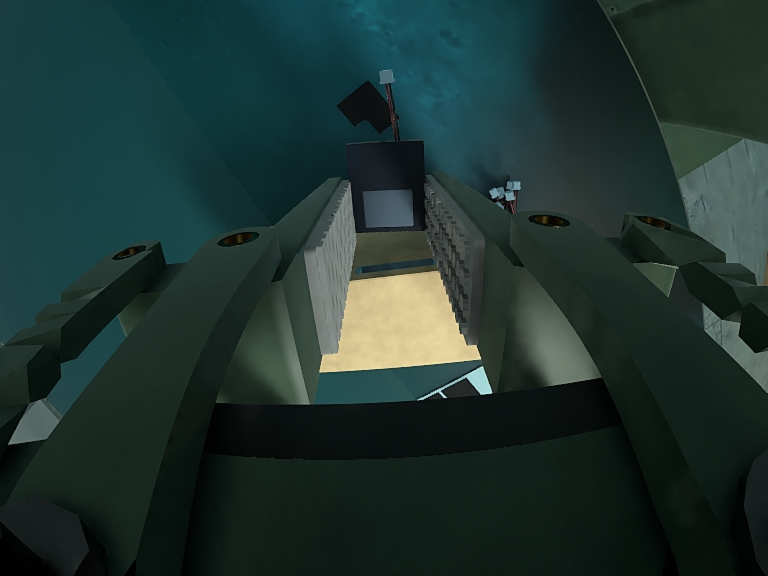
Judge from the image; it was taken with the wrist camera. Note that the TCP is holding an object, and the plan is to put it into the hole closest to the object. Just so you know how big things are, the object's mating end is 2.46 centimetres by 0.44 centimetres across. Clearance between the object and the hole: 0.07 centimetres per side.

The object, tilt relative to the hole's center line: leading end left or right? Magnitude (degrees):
6° left
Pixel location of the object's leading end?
(390, 229)
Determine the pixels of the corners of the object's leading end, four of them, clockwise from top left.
(355, 228), (425, 226), (426, 230), (354, 233)
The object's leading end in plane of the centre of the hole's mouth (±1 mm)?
No
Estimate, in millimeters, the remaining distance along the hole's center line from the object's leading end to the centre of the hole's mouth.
12.5 mm
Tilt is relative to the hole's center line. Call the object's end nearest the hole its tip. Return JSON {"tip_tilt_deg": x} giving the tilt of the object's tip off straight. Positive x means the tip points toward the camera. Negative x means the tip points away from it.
{"tip_tilt_deg": -4}
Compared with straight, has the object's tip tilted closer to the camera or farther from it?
Farther from the camera.
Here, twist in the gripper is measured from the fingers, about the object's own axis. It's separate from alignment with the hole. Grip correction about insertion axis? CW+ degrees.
-5°
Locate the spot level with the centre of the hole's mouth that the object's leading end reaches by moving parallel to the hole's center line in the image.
(395, 262)
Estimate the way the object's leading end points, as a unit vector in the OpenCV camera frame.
[0.06, 0.87, 0.50]
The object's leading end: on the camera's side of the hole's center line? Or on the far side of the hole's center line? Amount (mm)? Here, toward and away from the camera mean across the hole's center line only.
2.9 mm to the far side
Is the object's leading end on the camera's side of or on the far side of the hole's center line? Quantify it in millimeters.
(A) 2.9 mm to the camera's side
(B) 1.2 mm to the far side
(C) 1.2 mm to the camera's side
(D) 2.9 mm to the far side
D
